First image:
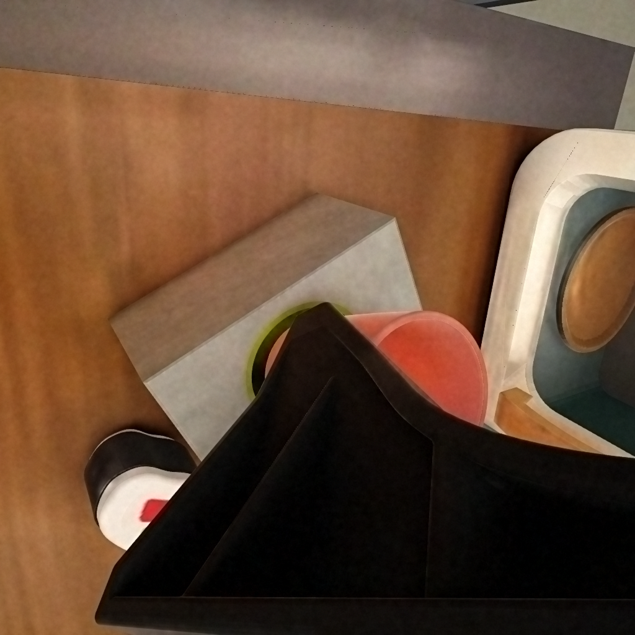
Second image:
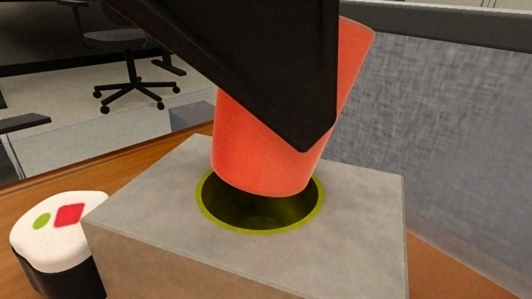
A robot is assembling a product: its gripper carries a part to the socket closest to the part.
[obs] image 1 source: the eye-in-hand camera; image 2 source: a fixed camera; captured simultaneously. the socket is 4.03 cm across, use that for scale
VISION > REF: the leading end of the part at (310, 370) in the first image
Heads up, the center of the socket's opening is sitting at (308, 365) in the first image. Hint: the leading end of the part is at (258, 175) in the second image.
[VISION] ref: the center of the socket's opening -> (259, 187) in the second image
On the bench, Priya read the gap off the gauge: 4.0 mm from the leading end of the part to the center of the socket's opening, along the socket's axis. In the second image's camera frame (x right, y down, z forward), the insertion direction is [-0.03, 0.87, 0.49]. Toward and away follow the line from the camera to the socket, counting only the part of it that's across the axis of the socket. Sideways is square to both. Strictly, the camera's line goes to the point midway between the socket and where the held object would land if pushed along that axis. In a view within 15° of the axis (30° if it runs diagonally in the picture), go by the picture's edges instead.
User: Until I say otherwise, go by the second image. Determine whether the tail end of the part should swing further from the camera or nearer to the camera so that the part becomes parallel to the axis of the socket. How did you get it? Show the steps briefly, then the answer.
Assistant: Leading end at (258, 175)
10 mm back along its center line: (265, 148)
If it were straight, that would be at (258, 150)
The difference has a component of 2.6 px further from the camera
At about 1.49 px/mm, that's 2.6 / 1.49 = 1.7 mm
Its tail end leans asin(1.7 / 10) = 10° that way, so its leading end points nearer to the camera
Final answer: nearer
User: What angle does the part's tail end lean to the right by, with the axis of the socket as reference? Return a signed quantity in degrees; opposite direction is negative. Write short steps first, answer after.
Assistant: Leading end at (258, 175)
10 mm back along its center line: (265, 148)
If it were straight, that would be at (258, 150)
The difference has a component of 6.5 px to the right
At about 3.03 px/mm, that's 6.5 / 3.03 = 2.1 mm
Its tail end leans asin(2.1 / 10) = 12° that way, so its leading end points to the left
Final answer: 12
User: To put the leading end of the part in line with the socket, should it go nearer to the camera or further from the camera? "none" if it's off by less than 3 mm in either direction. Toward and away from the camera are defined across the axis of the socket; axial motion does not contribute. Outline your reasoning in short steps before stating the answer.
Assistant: The second image: leading end at (258, 175), socket at (259, 187)
The first image: leading end at (310, 370), socket at (308, 365)
Let g be the gap along the axis, d the offset away from the second image's camera, and s the offset to the right in the second image
s ≈ -0.6 mm
In the second image it looks 4.2 mm out along the axis: 0.8 g + 0.6 d = 4.2
In the first image it looks 1.4 mm out along the axis: 0.64 g - 0.76 d - 0.03 s = 1.4
Solving: g = 4.1 mm, d = 1.6 mm
Final answer: none
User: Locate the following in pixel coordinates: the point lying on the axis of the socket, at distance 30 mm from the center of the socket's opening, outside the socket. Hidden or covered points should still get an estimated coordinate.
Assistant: (261, 105)
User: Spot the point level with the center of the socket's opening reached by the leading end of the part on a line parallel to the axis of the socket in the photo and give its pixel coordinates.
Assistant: (257, 184)
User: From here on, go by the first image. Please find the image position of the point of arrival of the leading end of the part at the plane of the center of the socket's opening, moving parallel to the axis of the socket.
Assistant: (304, 365)
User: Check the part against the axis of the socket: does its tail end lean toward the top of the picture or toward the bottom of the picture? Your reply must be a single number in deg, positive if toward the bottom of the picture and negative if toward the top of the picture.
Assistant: -12
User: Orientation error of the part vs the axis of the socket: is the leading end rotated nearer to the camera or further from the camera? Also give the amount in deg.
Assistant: 11° further
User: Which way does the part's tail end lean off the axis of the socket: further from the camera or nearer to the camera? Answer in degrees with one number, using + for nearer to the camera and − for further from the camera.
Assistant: 11
